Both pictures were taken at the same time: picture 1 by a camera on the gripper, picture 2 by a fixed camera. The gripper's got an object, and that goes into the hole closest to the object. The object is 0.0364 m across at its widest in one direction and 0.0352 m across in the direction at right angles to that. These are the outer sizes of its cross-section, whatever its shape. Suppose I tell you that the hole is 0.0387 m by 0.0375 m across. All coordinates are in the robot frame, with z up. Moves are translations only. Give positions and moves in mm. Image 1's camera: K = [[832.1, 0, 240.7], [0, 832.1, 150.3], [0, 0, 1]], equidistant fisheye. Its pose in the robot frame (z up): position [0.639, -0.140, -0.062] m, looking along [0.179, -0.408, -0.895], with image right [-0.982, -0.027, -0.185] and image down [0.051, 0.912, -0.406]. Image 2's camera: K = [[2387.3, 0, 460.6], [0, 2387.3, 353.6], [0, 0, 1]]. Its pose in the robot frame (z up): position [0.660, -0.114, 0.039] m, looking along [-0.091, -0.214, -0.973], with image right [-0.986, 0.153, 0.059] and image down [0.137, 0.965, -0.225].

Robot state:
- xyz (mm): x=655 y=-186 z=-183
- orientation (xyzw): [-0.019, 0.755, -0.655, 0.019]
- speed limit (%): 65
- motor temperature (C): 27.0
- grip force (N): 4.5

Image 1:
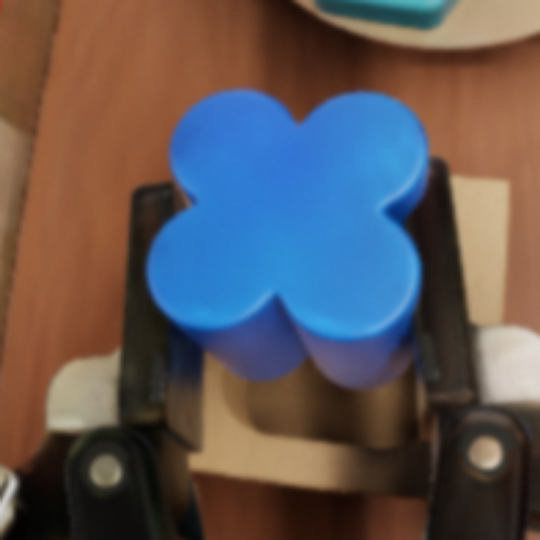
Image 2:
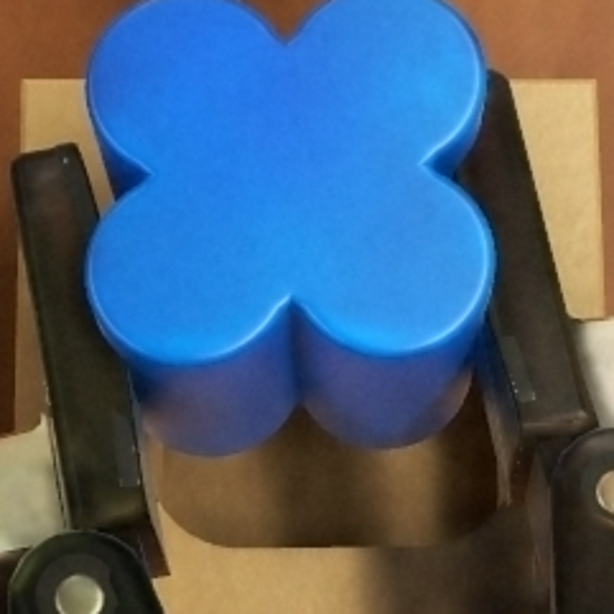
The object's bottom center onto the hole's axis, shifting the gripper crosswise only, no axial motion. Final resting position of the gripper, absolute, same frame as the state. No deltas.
x=652 y=-178 z=-183

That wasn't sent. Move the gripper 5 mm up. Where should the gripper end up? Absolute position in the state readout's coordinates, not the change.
x=655 y=-186 z=-178
